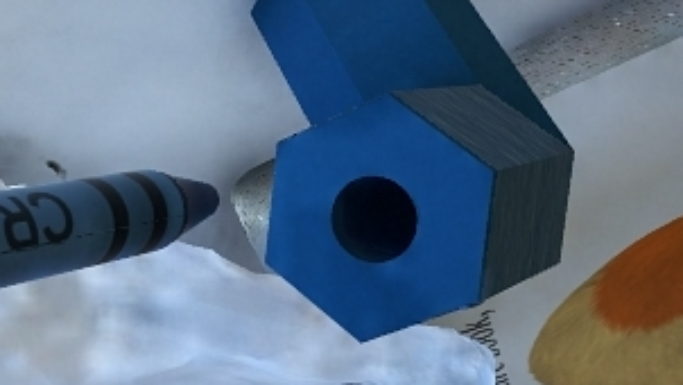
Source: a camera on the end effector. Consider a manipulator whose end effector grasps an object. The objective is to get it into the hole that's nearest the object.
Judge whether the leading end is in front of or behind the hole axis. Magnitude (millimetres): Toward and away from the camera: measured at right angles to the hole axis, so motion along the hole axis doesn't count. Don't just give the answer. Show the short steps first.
Leading end at (205, 199), hole at (373, 219)
Gap along the axis ≈ 29.2 mm
Pushed straight in, it lands at (313, 178)
Its miss has a component of 47.9 px away from the viewer
Scale that way ≈ 8.29 px/mm
Offset = 47.9 / 8.29 = 5.8 mm
=> 5.8 mm behind
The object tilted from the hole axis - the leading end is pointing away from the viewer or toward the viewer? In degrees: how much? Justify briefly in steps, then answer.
If it were straight, the object would be seen about 26° from end-on
It's seen about 27° from end-on
Its rear end leans 27 - 26 = 1° away from the viewer, so its leading end points toward the viewer
=> 1° toward
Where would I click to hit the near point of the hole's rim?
(416, 210)
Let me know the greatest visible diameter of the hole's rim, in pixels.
88
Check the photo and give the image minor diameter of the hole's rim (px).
84
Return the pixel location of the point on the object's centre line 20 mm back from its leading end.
(106, 218)
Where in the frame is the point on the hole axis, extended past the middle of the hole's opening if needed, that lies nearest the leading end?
(272, 247)
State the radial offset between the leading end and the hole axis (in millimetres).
8.5
